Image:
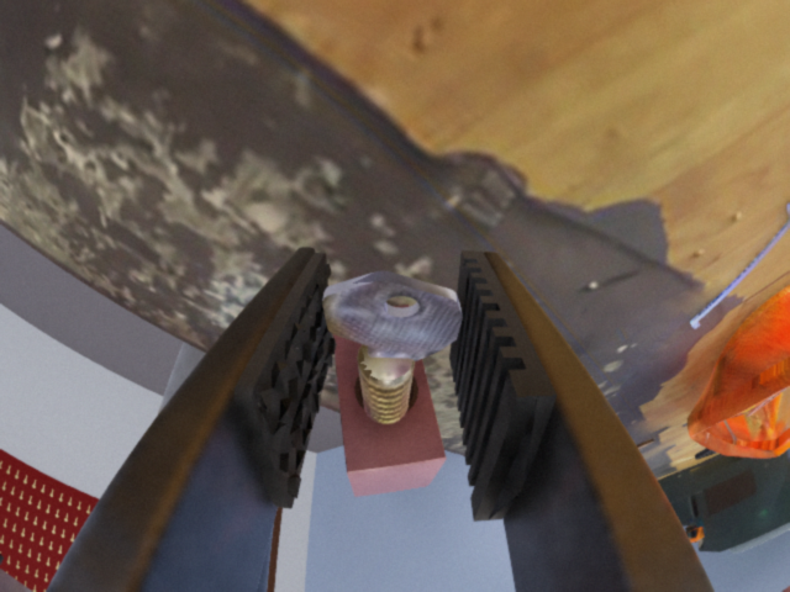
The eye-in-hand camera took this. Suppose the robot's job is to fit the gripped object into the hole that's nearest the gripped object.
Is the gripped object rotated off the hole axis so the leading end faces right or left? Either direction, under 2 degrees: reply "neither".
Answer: neither

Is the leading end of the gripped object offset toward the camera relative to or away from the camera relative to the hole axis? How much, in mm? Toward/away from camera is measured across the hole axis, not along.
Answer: Toward, 6.4 mm

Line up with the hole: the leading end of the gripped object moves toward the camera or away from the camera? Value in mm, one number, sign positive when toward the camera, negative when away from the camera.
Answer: -6.4

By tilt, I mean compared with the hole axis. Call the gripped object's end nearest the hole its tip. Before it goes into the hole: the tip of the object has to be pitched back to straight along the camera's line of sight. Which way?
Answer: Toward the lens

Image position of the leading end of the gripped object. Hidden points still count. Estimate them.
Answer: x=385, y=404

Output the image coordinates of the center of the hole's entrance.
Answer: x=386, y=388

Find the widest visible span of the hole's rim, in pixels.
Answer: 55 px

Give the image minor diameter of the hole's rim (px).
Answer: 49 px

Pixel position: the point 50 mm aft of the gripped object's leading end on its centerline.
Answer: x=386, y=292

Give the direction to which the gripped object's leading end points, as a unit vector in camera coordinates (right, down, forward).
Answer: [-0.02, 0.61, 0.79]

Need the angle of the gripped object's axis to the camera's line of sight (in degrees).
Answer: 21 degrees

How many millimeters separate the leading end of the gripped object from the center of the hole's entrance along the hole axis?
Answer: 2.7 mm

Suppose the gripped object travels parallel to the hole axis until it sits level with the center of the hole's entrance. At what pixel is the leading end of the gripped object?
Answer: x=385, y=408
